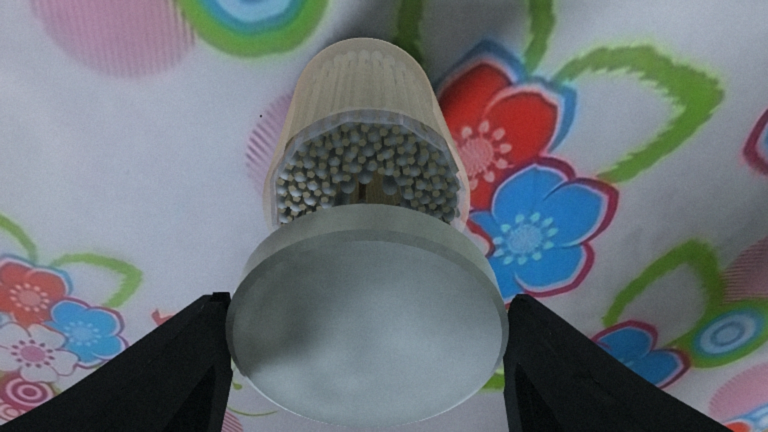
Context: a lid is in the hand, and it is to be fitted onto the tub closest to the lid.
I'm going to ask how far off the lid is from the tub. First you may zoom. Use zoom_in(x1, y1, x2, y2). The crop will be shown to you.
zoom_in(160, 2, 590, 432)
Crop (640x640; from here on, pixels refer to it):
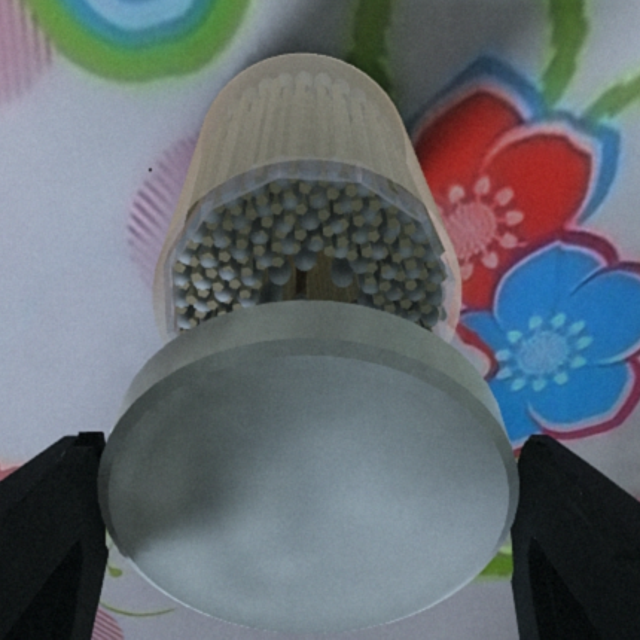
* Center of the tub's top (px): (309, 308)
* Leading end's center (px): (311, 465)
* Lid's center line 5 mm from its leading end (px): (311, 491)
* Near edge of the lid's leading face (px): (305, 298)
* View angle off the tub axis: 31 degrees
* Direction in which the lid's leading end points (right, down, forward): [-0.02, -0.55, 0.84]
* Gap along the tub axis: 31 mm
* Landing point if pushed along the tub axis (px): (307, 342)
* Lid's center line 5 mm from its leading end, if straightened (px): (312, 491)
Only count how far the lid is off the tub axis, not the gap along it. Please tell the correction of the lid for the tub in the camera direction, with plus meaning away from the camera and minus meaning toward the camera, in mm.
-7 mm
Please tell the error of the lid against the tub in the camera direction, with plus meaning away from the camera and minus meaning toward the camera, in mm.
+7 mm
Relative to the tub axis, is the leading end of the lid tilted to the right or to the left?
Right
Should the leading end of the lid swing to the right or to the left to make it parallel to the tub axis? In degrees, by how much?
2 degrees left
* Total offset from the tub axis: 7 mm
